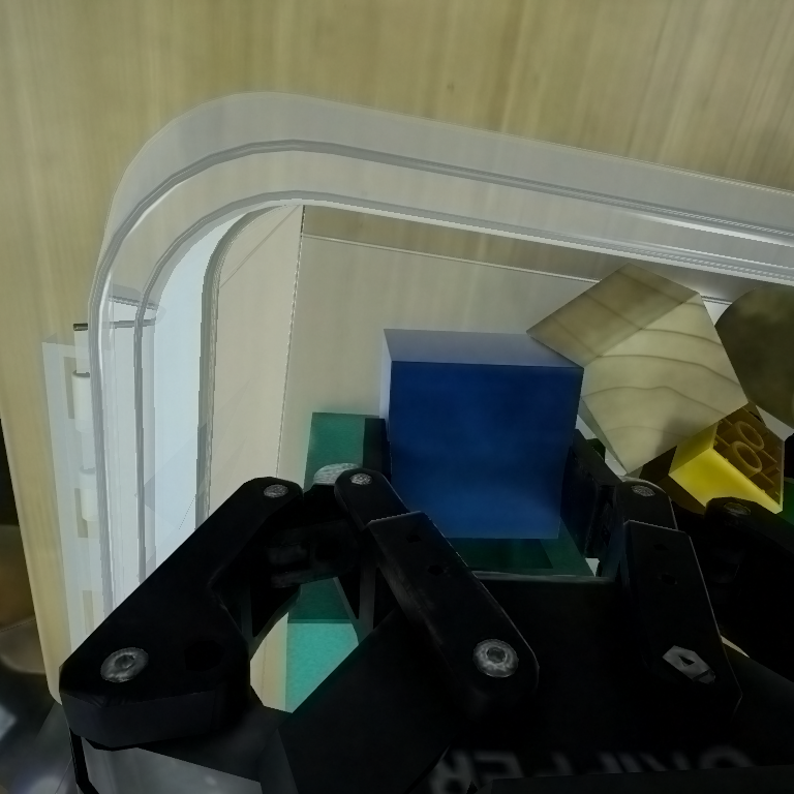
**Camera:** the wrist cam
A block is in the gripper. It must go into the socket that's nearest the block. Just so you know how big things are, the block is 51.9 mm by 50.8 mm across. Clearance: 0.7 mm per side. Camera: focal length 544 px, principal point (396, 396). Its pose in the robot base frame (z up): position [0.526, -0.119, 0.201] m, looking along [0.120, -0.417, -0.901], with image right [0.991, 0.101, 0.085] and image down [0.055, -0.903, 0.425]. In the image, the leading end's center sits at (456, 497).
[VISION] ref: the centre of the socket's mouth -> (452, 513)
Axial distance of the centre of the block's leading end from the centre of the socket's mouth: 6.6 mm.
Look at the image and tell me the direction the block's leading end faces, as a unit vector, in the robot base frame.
[0.04, -0.99, 0.14]
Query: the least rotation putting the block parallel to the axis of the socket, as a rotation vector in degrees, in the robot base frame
[8, 0, -2]
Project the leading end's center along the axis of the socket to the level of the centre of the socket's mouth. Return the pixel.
(453, 513)
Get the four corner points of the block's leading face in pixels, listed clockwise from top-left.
(377, 465), (512, 468), (558, 539), (382, 537)
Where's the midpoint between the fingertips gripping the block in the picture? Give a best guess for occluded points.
(467, 448)
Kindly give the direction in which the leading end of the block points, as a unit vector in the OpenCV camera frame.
[-0.05, 0.96, 0.29]
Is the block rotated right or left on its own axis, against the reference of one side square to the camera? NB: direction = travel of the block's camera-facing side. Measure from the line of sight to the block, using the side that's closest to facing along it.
Right
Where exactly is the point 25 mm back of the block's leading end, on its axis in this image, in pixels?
(463, 427)
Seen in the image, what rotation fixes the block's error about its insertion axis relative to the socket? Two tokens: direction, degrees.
anticlockwise 2
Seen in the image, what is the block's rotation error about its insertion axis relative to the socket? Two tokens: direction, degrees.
clockwise 2
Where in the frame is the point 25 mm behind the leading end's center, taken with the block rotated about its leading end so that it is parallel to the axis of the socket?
(468, 432)
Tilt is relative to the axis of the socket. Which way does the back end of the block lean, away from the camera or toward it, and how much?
Away from the camera, 7 degrees.
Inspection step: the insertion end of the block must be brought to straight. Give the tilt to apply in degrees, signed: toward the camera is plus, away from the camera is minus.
-7°
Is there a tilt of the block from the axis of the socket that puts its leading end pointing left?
No
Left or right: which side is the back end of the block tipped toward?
Left
